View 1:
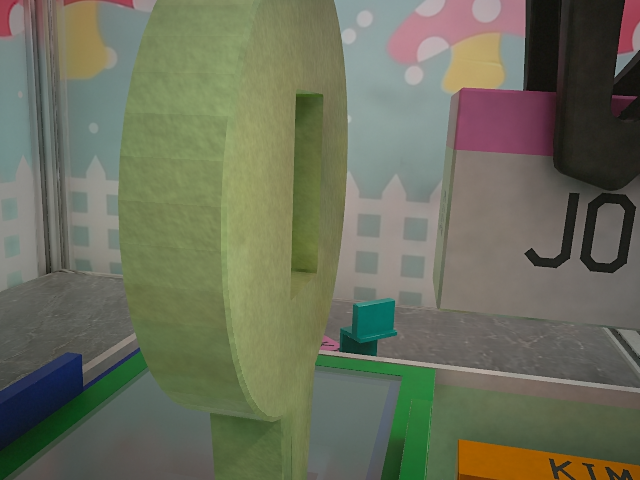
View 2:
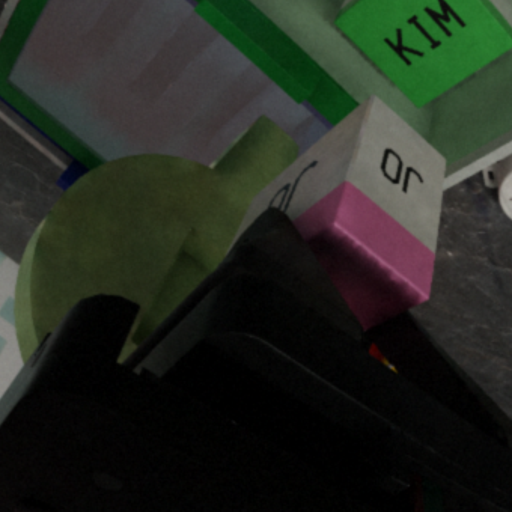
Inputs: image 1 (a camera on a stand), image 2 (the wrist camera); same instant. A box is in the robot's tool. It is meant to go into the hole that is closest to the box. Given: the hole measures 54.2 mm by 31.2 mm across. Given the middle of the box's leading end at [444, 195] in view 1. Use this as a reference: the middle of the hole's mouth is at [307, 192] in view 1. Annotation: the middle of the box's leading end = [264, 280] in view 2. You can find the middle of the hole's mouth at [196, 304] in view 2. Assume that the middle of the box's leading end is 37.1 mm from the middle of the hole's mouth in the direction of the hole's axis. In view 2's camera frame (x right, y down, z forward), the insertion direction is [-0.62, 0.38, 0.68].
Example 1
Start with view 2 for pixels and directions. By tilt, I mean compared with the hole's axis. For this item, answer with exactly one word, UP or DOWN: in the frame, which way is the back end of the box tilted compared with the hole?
UP
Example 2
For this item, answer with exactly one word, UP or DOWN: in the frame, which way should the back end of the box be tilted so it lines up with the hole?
DOWN
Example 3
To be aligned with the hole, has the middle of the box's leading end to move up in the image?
Yes
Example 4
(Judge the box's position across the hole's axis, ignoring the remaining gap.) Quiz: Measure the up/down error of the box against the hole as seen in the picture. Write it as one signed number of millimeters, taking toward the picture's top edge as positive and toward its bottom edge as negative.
-3.5 mm
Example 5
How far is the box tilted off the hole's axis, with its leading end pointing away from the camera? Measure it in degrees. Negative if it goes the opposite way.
1
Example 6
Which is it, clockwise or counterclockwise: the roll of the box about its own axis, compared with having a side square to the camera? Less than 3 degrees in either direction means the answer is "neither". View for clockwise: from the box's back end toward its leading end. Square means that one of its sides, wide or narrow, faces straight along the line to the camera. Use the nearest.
Counterclockwise
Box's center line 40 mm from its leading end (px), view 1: [606, 208]
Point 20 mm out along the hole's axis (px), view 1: [379, 196]
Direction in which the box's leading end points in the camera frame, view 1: [-0.99, -0.09, 0.13]
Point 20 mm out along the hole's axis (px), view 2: [227, 287]
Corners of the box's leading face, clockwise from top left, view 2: [252, 197], [319, 248], [277, 374], [194, 319]
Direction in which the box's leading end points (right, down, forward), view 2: [-0.58, 0.44, 0.69]
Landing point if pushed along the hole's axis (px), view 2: [201, 313]
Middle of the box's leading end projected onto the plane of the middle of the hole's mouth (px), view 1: [305, 187]
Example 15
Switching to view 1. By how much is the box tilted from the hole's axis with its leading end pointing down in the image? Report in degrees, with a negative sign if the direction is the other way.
-1
